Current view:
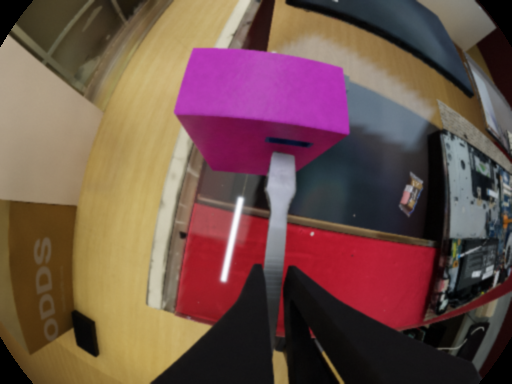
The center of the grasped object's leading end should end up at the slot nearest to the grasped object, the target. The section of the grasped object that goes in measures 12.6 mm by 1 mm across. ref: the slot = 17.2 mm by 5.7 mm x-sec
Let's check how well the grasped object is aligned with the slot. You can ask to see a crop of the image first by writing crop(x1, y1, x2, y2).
crop(200, 80, 360, 240)
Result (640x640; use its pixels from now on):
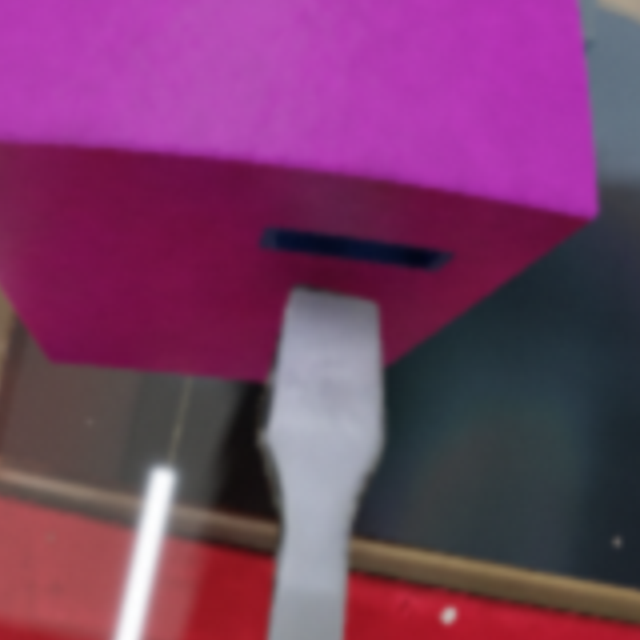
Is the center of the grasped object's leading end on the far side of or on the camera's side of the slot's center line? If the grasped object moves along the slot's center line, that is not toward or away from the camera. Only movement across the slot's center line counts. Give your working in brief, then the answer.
Leading end at (334, 287), slot at (356, 249)
Gap along the axis ≈ 2.3 mm
Pushed straight in, it lands at (335, 268)
Its miss has a component of 19.9 px away from the camera
Scale that way ≈ 3.07 px/mm
Offset = 19.9 / 3.07 = 6.5 mm
Final answer: far side
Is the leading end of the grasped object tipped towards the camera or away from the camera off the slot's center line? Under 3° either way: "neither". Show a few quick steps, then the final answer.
If it were straight, the grasped object would be seen about 72° from end-on
It's seen about 72° from end-on
Its back end leans 72 - 72 = 0°
Final answer: neither
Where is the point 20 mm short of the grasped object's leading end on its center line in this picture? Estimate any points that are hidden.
(322, 465)
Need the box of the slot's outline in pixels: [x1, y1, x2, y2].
[271, 229, 442, 268]
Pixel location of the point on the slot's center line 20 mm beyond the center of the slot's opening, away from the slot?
(345, 438)
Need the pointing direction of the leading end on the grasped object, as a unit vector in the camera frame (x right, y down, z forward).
[0.09, -0.99, 0.11]
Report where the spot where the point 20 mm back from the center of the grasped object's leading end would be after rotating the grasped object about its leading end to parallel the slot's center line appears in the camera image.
(321, 466)
